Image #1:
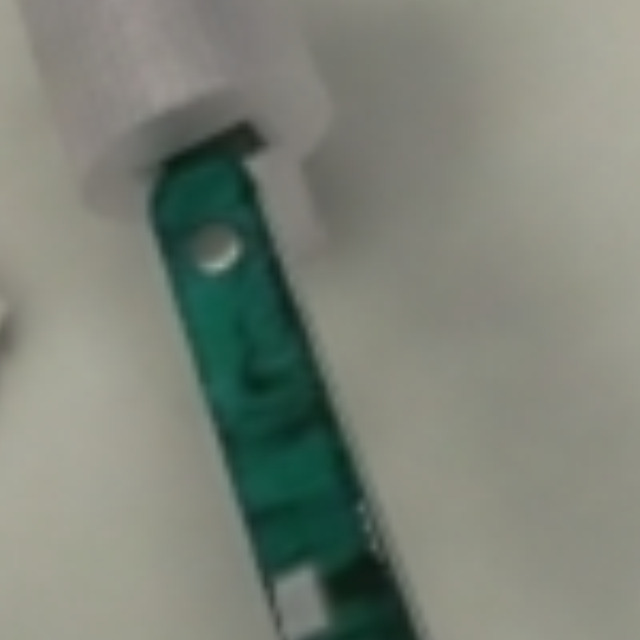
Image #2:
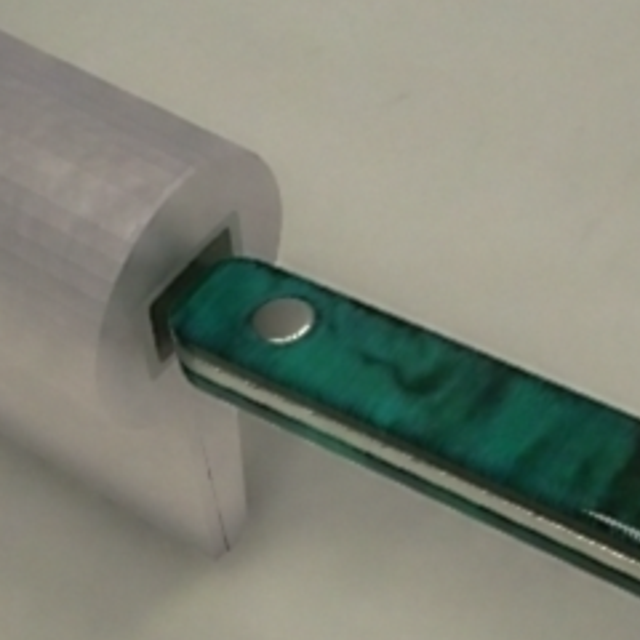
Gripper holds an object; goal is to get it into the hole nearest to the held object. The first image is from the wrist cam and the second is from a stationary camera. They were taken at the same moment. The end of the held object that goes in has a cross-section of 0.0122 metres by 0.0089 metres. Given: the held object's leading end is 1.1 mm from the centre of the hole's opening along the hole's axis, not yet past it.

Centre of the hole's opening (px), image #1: (209, 157)
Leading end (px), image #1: (197, 170)
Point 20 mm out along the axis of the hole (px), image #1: (270, 316)
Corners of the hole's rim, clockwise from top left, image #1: (143, 168), (248, 118), (271, 146), (172, 193)
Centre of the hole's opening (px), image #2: (194, 295)
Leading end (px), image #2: (192, 308)
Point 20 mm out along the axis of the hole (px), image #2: (360, 384)
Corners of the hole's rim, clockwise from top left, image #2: (229, 221), (237, 286), (159, 369), (146, 306)
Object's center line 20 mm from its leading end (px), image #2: (359, 384)
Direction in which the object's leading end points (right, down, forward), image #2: [-0.82, -0.40, 0.41]
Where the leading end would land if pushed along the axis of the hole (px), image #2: (183, 303)
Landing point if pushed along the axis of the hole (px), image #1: (194, 162)
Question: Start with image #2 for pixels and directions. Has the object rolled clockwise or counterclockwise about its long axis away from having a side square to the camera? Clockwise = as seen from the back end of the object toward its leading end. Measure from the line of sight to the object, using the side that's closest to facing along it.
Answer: Clockwise
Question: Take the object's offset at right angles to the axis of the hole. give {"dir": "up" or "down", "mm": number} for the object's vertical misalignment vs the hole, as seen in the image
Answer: {"dir": "down", "mm": 1}
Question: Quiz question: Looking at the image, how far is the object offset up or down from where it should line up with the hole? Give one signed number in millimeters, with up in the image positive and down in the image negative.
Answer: -1 mm
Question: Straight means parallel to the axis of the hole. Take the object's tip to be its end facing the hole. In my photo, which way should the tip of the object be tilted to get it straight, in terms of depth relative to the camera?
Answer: Toward the camera
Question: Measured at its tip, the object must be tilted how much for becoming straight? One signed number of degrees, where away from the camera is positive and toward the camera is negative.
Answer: -5°
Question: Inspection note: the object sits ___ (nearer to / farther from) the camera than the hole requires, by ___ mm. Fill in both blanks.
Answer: Nearer to, 1 mm
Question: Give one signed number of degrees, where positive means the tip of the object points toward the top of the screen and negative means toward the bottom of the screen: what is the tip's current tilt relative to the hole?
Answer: -3
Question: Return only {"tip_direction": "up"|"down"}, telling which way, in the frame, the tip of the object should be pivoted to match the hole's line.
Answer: {"tip_direction": "up"}
